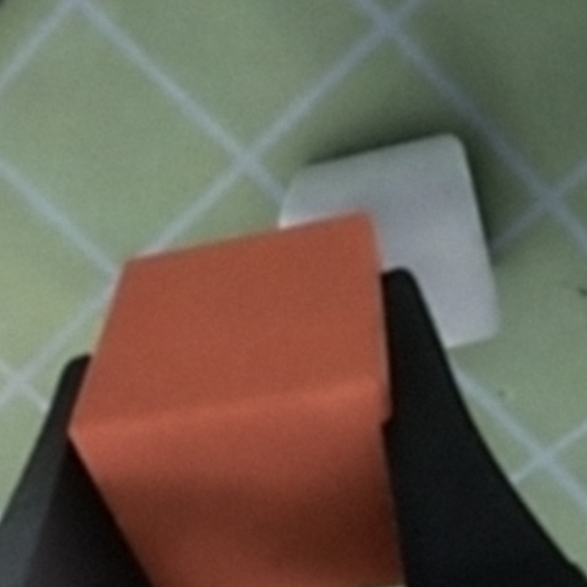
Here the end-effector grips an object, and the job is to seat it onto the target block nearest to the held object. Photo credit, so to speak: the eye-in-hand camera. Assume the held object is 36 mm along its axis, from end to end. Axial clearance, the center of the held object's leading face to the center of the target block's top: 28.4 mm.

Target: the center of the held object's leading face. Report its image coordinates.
(276, 333)

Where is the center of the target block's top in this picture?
(391, 279)

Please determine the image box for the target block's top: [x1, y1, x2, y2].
[277, 174, 499, 373]

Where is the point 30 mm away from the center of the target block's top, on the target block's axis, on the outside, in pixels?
(388, 363)

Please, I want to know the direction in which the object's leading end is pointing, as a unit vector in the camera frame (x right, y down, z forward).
[0.05, -0.50, 0.86]

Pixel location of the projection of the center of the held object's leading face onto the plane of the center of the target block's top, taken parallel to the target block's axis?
(297, 258)

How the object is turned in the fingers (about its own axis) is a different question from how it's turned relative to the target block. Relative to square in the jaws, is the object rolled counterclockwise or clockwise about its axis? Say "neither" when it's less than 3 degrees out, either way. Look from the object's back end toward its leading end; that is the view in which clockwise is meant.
clockwise

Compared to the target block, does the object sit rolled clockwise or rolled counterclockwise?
clockwise

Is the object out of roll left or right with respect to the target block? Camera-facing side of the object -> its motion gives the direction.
right

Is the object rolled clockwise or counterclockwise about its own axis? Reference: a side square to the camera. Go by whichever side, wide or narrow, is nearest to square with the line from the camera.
counterclockwise

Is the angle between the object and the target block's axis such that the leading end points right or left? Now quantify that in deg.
left, 6 degrees

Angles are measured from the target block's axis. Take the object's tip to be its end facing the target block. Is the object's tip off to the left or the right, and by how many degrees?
The left, 6°

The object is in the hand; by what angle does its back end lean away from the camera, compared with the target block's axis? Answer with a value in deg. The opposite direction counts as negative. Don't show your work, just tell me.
9

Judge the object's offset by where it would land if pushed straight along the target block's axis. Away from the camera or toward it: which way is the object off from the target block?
toward

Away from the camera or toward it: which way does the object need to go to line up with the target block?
away

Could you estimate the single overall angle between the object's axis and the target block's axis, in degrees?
11 degrees
